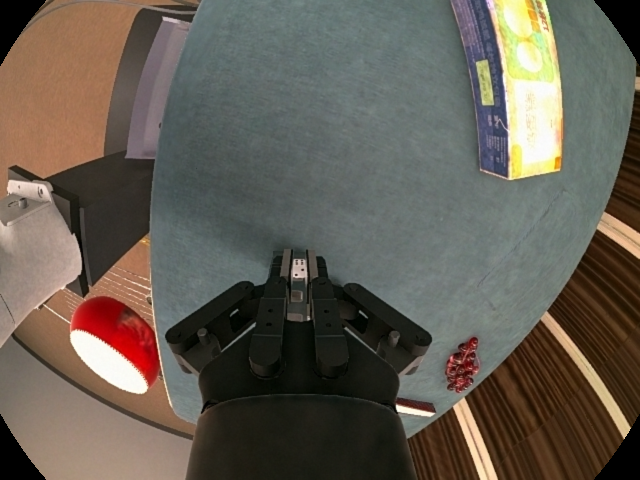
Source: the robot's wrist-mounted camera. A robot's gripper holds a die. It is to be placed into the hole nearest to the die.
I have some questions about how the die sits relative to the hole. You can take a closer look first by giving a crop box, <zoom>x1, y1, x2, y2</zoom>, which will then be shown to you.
<zoom>250, 220, 350, 320</zoom>
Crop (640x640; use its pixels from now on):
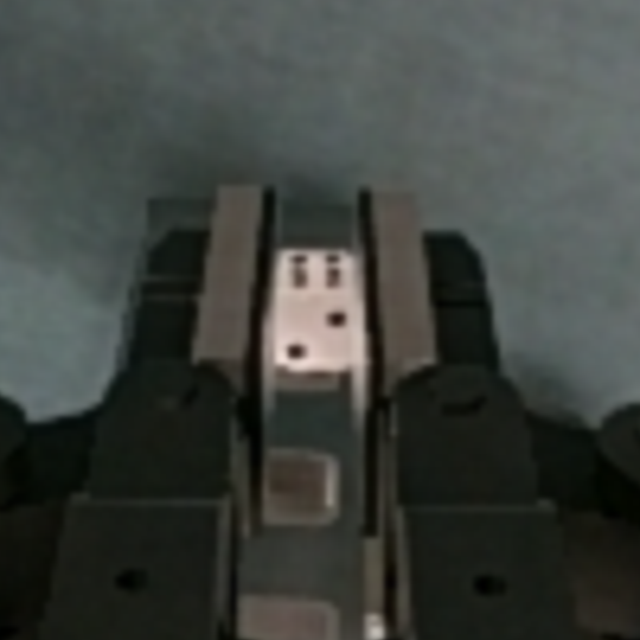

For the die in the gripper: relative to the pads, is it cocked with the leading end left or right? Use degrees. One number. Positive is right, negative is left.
0

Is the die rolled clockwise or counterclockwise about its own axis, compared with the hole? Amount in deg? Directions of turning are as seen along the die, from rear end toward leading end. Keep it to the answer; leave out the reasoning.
Counterclockwise, 2°

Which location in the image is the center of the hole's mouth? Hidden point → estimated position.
(280, 486)

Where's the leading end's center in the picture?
(315, 348)

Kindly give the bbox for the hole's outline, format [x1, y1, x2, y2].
[227, 454, 330, 520]

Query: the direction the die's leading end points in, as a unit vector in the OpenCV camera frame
[-0.06, 0.90, 0.44]

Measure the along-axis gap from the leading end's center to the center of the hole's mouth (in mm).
20.5 mm

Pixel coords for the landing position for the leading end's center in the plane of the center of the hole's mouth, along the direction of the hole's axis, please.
(311, 481)

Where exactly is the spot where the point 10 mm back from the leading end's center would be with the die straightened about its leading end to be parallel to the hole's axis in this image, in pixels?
(317, 278)
